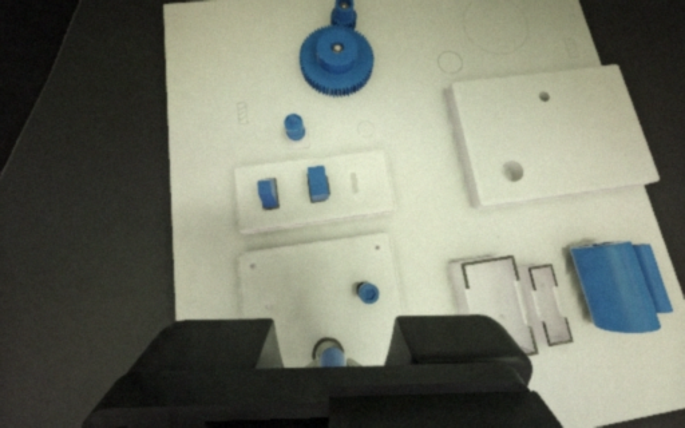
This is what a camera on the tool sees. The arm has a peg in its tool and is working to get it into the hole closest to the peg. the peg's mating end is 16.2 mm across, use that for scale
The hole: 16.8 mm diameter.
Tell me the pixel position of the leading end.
(332, 360)
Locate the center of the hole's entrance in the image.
(328, 354)
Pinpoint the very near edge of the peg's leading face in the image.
(332, 346)
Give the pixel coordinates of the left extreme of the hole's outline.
(315, 355)
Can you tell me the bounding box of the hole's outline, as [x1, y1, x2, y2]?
[315, 341, 340, 368]
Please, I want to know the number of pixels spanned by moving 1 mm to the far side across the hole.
1.6
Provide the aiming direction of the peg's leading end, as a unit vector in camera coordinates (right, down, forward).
[-0.04, 0.18, 0.98]
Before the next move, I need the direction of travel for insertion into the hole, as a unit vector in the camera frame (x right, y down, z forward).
[-0.05, 0.18, 0.98]
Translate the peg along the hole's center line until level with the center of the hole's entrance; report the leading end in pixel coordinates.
(332, 354)
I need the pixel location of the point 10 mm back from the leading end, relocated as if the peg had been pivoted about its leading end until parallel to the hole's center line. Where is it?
(332, 366)
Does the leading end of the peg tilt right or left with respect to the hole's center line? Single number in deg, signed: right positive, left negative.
1
